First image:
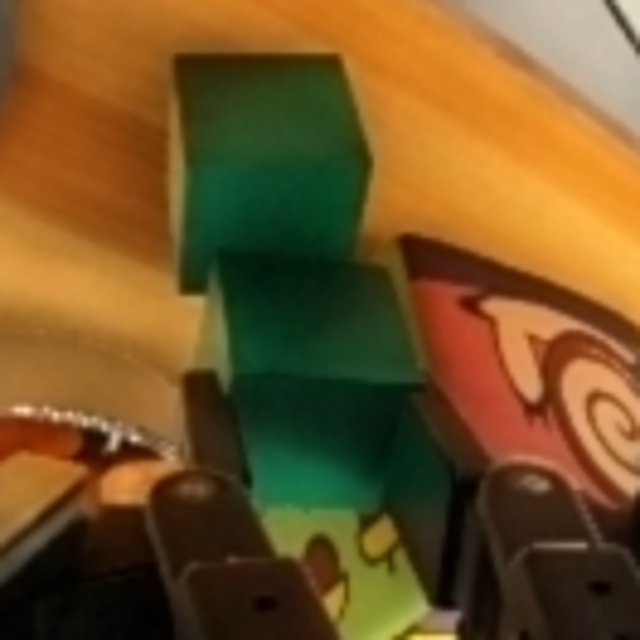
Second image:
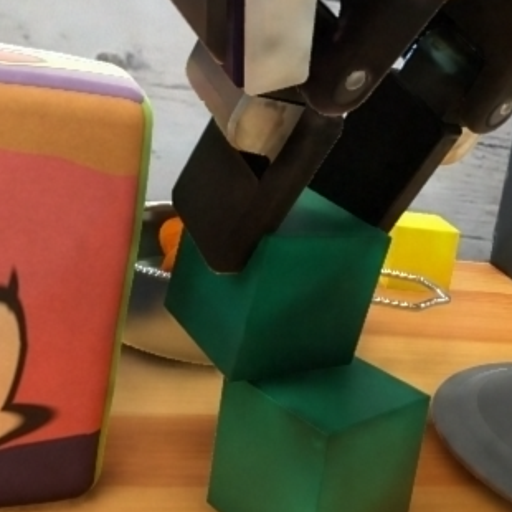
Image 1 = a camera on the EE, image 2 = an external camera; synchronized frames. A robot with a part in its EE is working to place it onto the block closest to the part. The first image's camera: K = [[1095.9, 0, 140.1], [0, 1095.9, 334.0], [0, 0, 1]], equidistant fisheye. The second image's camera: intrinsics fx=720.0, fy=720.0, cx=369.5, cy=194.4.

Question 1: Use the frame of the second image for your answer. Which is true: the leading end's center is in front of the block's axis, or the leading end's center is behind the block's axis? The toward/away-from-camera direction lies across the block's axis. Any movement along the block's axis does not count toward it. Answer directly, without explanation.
behind
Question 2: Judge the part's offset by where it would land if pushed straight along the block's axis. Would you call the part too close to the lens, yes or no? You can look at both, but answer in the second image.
No
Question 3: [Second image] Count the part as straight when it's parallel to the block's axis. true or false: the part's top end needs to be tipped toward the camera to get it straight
false
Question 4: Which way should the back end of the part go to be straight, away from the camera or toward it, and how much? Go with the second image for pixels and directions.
Away from the camera, 5.6 degrees.
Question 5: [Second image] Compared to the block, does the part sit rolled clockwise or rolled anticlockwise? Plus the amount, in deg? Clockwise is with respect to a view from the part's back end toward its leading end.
clockwise, 6.9°
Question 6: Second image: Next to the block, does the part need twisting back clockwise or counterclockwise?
counterclockwise
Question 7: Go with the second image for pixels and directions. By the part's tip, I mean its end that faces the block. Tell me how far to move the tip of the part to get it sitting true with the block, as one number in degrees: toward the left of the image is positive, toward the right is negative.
-7.0°
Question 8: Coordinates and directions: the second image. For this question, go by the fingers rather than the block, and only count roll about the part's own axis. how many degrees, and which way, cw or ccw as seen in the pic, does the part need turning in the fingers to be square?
6.4° ccw
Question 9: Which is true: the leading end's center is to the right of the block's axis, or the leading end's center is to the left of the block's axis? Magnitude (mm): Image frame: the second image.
left, 16 mm
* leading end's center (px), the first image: [285, 323]
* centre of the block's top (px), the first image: [272, 233]
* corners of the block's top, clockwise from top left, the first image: [183, 164], [376, 162], [348, 293], [177, 297]
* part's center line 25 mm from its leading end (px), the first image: [306, 428]
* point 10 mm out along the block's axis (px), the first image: [280, 279]
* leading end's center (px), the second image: [256, 335]
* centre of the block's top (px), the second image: [329, 381]
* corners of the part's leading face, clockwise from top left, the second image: [162, 306], [278, 298], [351, 365], [228, 384]
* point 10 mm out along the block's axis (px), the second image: [337, 333]
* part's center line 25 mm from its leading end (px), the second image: [287, 225]
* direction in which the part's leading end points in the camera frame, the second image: [-0.29, 0.92, 0.25]
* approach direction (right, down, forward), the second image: [-0.16, 0.97, 0.17]
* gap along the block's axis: 3 mm
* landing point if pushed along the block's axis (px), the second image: [254, 349]
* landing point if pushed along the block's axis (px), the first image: [283, 309]
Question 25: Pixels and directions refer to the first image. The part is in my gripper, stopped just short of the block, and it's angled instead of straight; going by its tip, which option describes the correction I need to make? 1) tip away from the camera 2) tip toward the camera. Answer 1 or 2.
2
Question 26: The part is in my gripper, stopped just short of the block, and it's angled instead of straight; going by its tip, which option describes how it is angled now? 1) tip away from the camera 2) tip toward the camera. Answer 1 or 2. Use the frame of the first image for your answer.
1
